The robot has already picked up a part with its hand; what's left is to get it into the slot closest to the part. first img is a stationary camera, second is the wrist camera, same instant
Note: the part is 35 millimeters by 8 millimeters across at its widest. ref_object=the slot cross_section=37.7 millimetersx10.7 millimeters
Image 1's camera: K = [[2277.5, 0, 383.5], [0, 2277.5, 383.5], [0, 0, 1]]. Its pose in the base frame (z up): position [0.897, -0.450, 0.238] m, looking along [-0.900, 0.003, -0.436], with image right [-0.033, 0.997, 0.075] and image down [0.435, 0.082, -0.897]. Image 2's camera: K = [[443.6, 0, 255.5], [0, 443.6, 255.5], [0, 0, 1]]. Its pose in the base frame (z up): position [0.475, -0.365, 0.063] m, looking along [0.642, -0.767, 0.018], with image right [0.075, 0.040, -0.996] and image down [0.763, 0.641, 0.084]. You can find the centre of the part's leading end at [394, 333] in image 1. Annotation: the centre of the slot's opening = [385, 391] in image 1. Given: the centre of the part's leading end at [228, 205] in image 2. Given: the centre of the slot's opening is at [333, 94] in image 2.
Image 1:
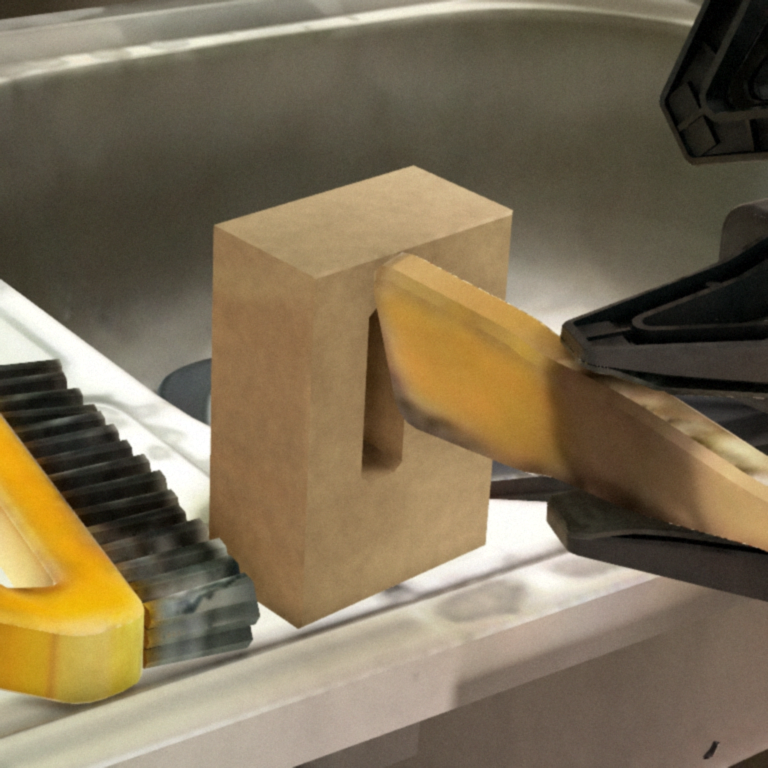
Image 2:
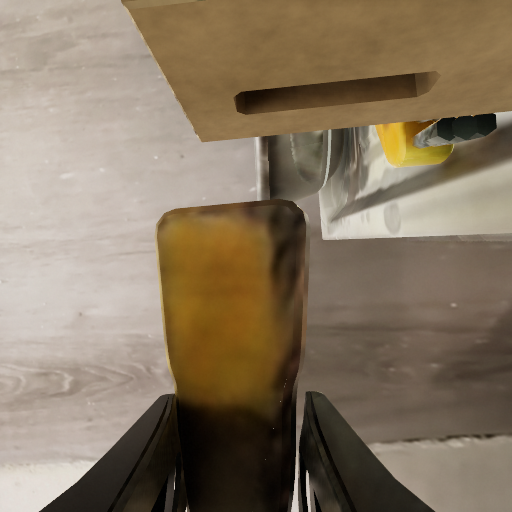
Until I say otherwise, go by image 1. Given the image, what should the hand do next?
Turn the part 14° clockwise, as seen from its tail end. Move the part 10.2 mm toward the bottom of the picture and 25.3 mm further from the camera. Then push it straight in.
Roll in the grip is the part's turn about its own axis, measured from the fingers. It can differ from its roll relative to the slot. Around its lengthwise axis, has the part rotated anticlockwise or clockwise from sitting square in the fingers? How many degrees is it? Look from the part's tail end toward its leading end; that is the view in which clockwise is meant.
anticlockwise, 18°
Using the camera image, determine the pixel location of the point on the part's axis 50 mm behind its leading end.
[601, 431]
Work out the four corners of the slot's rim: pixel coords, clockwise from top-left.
[369, 309], [411, 295], [401, 469], [360, 485]
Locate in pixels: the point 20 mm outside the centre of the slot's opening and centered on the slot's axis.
[458, 431]
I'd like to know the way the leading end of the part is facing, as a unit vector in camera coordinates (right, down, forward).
[-0.67, -0.33, 0.66]
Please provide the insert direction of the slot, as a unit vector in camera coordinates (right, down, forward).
[-0.67, -0.37, 0.64]
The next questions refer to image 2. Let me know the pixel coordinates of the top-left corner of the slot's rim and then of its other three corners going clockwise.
[232, 92], [445, 69], [425, 96], [238, 115]
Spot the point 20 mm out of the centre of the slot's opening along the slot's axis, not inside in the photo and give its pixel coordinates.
[344, 198]
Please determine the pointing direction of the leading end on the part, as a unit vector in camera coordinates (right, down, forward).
[-0.04, -1.00, 0.07]
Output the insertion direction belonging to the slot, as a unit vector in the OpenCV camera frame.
[-0.08, -0.99, 0.08]
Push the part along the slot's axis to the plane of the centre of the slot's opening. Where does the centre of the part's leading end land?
[223, 133]
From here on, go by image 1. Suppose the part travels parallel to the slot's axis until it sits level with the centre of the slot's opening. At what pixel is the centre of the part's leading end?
[333, 301]
